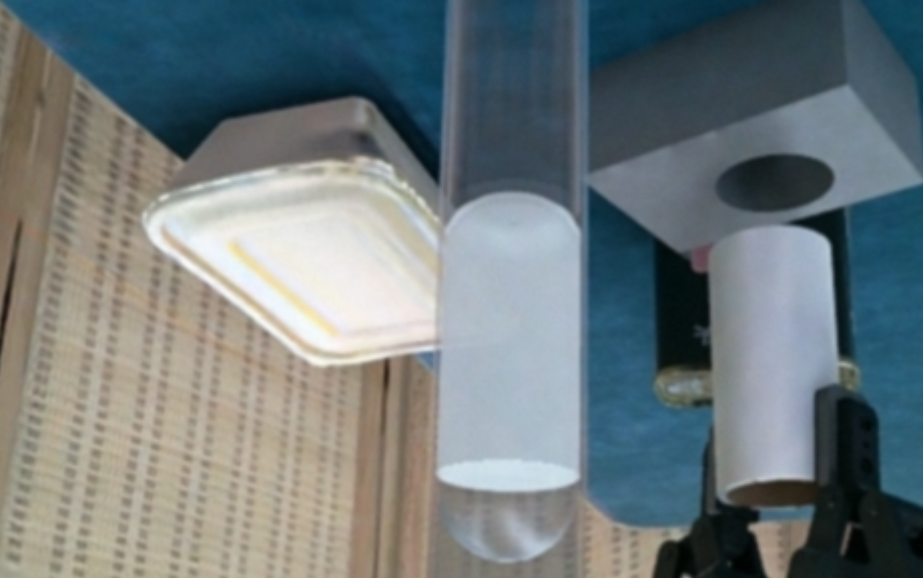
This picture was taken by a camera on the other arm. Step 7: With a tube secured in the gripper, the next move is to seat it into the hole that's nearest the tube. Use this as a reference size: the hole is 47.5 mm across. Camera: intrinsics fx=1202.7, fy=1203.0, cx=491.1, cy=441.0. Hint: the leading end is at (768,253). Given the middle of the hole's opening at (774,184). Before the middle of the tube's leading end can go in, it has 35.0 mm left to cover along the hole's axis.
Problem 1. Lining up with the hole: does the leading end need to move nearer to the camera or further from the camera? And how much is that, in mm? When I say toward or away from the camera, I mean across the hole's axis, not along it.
10 mm further

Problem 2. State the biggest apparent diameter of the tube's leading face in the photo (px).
122

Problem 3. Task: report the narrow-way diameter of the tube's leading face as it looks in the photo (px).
53

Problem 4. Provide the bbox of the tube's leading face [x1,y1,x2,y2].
[708, 225, 830, 279]

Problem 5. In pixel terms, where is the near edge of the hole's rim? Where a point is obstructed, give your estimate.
(772,154)

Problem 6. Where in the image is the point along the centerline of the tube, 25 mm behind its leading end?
(771,313)

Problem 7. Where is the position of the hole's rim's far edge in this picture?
(775,212)

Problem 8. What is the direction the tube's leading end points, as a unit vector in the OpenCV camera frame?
[0.02, -0.95, 0.30]

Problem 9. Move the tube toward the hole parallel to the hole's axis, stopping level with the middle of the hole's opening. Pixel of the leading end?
(764,173)
